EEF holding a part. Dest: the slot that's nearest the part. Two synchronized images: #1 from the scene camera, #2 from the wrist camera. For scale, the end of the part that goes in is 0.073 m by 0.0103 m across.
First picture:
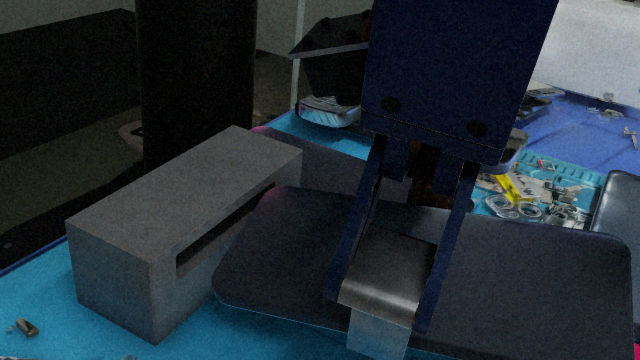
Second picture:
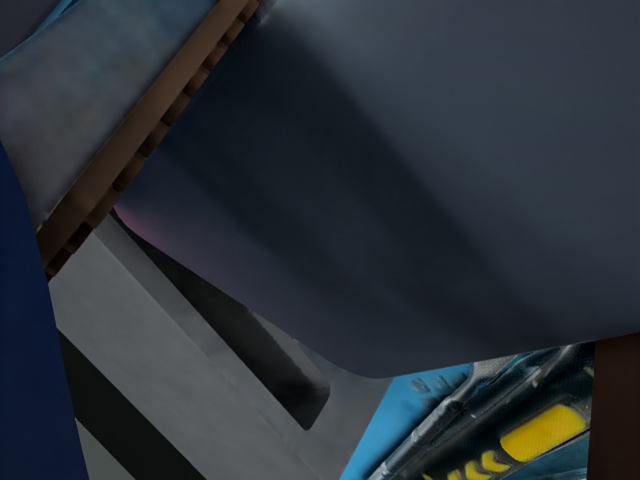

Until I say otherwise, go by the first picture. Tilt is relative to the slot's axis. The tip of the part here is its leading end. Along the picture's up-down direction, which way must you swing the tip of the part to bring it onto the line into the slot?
Upward
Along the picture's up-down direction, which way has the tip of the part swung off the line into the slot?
Downward
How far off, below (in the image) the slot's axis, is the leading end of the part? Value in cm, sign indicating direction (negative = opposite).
0.27
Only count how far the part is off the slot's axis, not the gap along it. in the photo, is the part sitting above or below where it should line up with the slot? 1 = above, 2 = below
2
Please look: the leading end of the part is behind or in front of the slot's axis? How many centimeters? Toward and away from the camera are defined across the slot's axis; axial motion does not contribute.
behind, 0.12 cm
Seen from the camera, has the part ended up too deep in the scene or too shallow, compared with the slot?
Too deep
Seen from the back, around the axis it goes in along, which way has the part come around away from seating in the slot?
Counterclockwise
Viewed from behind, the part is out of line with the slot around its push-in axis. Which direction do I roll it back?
Clockwise
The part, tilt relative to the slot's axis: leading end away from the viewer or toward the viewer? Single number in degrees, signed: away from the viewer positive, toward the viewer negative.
0
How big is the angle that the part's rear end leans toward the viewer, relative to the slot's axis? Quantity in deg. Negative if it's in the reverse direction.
0
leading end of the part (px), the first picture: (241, 237)
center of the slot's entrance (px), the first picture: (230, 226)
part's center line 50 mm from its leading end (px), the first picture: (339, 255)
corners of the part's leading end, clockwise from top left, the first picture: (266, 188), (269, 202), (212, 294), (207, 279)
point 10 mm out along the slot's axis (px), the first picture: (247, 234)
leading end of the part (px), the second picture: (249, 286)
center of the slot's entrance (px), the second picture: (222, 297)
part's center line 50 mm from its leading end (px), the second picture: (365, 225)
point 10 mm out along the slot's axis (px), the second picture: (247, 289)
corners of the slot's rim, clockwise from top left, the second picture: (86, 188), (130, 151), (334, 388), (307, 433)
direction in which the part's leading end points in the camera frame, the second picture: [-0.48, 0.27, 0.83]
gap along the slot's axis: 0.71 cm
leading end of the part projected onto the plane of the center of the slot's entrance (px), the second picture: (231, 293)
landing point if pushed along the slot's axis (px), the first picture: (229, 232)
